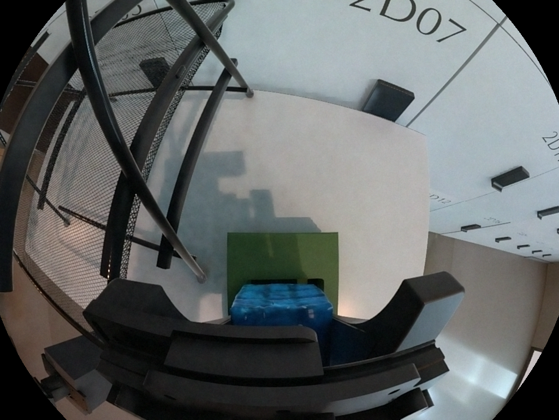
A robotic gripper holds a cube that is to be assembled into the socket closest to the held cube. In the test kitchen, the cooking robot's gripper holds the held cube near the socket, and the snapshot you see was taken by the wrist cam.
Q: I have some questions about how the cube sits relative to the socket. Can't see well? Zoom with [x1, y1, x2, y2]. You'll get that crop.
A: [200, 240, 380, 420]
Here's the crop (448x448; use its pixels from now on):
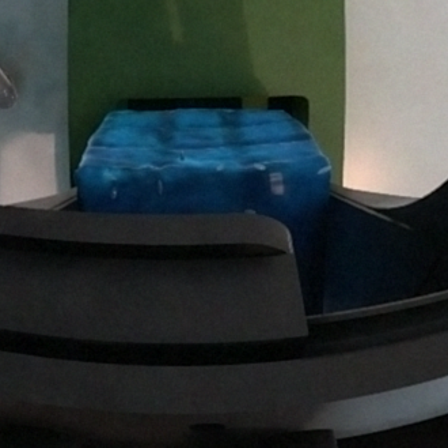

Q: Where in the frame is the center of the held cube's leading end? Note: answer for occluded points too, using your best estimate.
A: [198, 189]

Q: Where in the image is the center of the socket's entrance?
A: [213, 184]

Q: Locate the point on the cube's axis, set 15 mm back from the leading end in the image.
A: [199, 205]

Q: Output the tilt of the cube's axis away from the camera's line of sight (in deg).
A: 21

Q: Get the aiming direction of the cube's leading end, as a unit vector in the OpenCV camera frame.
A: [-0.02, 0.15, 0.99]

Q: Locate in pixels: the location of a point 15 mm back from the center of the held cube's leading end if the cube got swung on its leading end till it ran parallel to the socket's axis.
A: [199, 203]

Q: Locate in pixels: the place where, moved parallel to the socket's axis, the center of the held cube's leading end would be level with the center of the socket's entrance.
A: [198, 185]

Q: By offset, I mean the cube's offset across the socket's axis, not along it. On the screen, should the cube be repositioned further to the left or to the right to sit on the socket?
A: It should be repositioned further to the right.
